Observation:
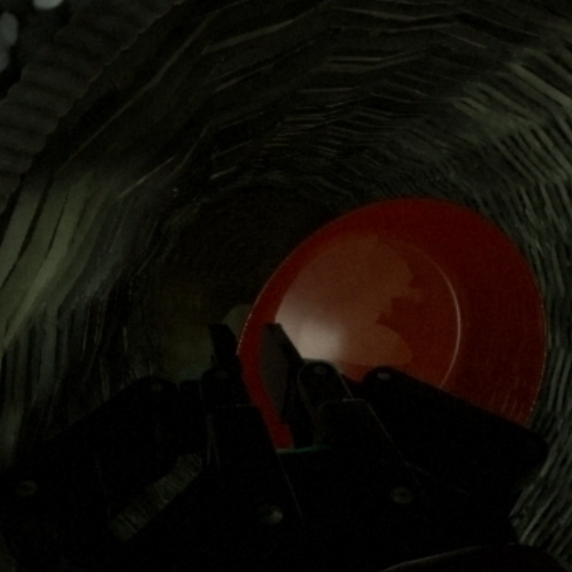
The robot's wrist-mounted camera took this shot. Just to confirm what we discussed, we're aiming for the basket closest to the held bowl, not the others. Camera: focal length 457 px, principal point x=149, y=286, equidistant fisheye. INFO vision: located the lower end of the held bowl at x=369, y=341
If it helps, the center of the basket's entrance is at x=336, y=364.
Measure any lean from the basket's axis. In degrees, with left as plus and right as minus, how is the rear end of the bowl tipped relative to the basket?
+3.0°
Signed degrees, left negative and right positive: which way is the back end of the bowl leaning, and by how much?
-3.0°
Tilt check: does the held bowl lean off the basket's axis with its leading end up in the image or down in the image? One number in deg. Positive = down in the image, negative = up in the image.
-0.1
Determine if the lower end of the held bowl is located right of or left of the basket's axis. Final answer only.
right
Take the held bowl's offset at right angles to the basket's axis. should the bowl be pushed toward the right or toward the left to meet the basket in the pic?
toward the left
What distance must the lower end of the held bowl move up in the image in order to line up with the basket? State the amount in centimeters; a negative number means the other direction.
-2.2
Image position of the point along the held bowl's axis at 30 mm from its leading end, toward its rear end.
x=392, y=365
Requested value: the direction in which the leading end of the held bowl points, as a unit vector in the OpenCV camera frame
[0.17, -0.17, 0.97]
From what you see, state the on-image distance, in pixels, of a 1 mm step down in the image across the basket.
1.9
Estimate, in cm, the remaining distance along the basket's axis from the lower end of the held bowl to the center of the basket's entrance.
3.5 cm
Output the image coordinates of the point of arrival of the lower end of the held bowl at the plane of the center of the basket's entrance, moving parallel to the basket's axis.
x=345, y=321
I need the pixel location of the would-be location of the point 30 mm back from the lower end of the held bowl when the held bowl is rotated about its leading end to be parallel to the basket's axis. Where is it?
x=396, y=364
